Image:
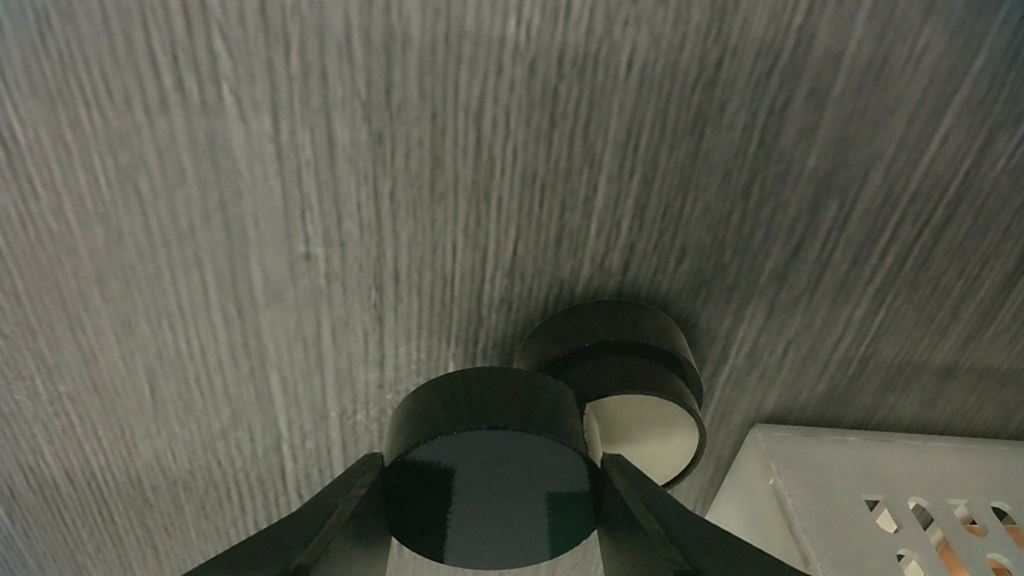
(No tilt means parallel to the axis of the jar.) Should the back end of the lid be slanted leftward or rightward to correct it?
It should be slanted rightward.
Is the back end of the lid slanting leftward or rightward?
It slants leftward.
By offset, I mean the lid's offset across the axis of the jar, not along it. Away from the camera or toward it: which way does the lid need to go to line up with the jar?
away
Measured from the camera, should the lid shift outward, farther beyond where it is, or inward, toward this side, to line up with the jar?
Outward
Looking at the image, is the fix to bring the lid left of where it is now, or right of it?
The fix is to bring it right.
